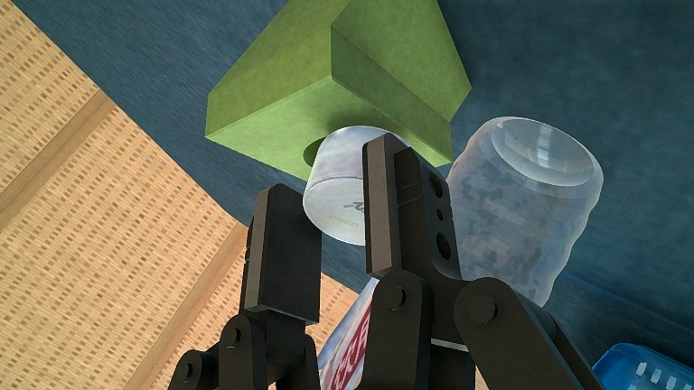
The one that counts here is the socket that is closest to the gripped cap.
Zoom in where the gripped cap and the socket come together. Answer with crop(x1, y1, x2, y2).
crop(230, 0, 490, 260)
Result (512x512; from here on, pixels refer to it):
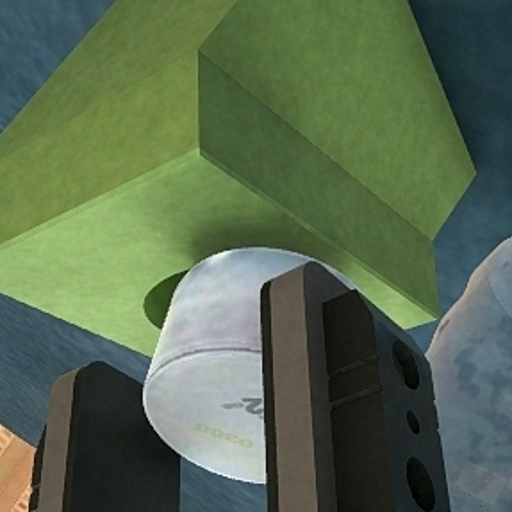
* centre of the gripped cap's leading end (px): x=275, y=319
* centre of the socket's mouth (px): x=241, y=307
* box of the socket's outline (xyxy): [143, 261, 338, 346]
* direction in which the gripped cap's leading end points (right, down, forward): [0.20, -0.77, 0.61]
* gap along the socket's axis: 9 mm
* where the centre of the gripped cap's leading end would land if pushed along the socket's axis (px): x=272, y=270
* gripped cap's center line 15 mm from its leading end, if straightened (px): x=278, y=407
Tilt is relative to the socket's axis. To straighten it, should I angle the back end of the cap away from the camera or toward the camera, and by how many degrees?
Away from the camera, 18 degrees
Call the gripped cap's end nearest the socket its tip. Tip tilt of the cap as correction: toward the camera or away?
As correction, the tip should be tilted 18° toward the camera.
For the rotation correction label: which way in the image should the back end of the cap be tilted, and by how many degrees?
Right, 12°
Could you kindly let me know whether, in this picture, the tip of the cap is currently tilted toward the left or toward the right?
The tip is tilted toward the right.
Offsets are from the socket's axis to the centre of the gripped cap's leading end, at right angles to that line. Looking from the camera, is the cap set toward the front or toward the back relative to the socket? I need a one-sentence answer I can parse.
It is set toward the front.
